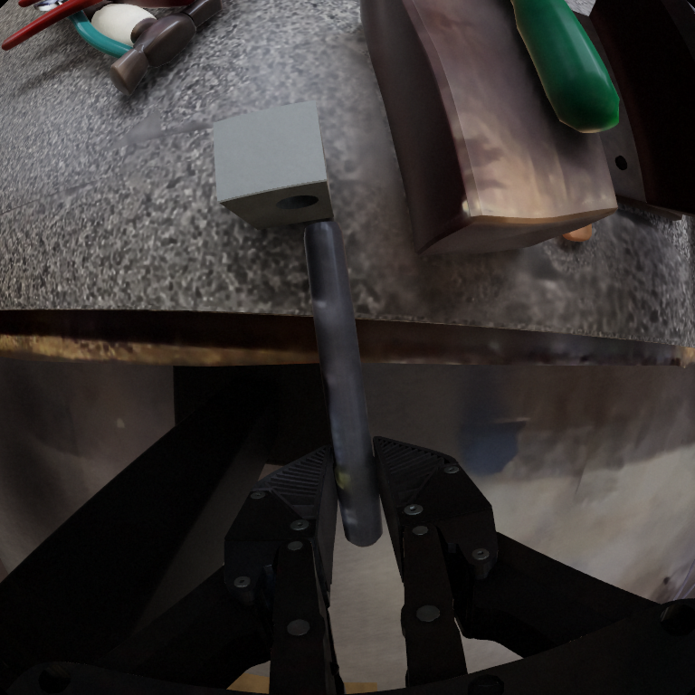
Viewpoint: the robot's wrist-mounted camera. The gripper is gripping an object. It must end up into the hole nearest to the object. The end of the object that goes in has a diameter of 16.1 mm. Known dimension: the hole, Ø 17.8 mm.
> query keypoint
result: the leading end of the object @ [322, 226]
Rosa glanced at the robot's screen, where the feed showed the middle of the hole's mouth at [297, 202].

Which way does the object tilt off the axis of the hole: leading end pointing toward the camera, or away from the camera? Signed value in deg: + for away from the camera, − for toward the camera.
4
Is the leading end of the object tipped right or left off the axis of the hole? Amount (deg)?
1 degree right
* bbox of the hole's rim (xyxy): [275, 195, 318, 209]
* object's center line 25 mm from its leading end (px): [329, 286]
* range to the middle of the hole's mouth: 14.2 cm
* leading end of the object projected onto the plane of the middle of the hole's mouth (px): [318, 199]
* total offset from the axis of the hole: 8.8 mm
